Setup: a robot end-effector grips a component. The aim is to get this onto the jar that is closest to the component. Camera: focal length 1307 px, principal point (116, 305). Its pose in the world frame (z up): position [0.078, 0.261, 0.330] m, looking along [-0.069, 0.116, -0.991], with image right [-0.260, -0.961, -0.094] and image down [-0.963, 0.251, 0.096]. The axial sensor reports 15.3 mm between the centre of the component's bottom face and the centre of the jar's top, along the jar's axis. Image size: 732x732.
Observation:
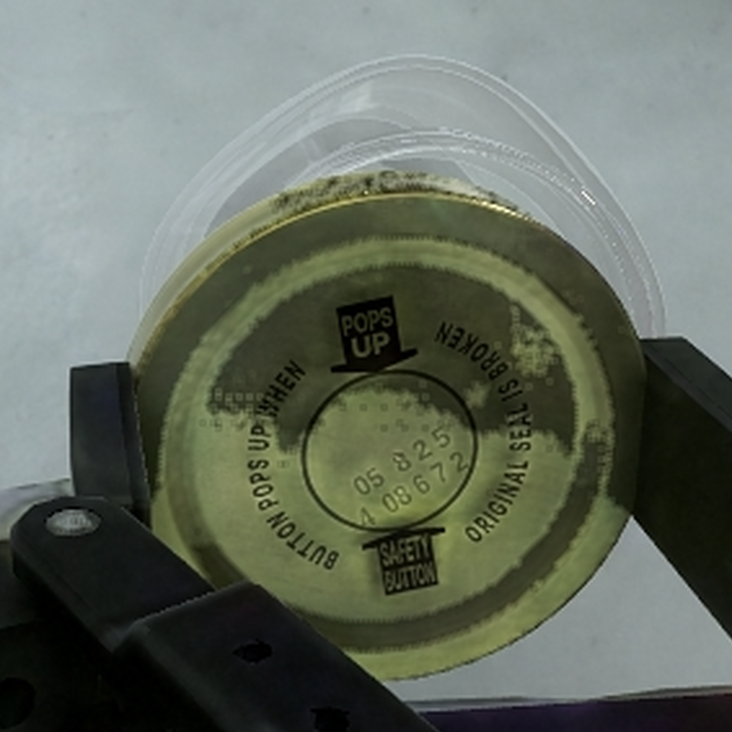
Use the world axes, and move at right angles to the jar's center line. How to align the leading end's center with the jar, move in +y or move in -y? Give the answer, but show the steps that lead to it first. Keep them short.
Move right ≈ 10.8 mm, along [-0.26, -0.97, 0.00]
Move down in the image ≈ -7.0 mm, along [-0.97, 0.26, 0.00]
y: 10.8 × -0.97 + -7.0 × 0.26 = -12.3 mm
Answer: -y

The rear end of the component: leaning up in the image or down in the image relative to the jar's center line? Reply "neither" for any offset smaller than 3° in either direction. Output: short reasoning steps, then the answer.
Leading end at (368, 419)
10 mm back along its center line: (386, 451)
If it were straight, that would be at (376, 434)
The difference has a component of 17.2 px down in the image
At about 8.09 px/mm, that's 17.2 / 8.09 = 2.1 mm
Its rear end leans asin(2.1 / 10) = 12° that way, so its leading end points up in the image
Answer: Down

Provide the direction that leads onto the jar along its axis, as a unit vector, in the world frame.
[0.00, 0.00, -1.00]

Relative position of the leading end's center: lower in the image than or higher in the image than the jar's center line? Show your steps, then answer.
Leading end at (368, 419), jar at (437, 350)
Gap along the axis ≈ 15.3 mm
Pushed straight on, it lands at (357, 399)
Its miss has a component of 49.7 px down in the image
Scale that way ≈ 7.06 px/mm
Offset = 49.7 / 7.06 = 7.0 mm
Answer: Lower

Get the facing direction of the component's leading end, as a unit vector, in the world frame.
[0.24, 0.07, -0.97]

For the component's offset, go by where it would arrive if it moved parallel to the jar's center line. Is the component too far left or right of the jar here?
left

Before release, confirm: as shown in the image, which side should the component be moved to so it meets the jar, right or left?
Right
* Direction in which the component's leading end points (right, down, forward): [-0.04, -0.31, 0.95]
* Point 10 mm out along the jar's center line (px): (448, 360)
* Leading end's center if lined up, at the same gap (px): (454, 366)
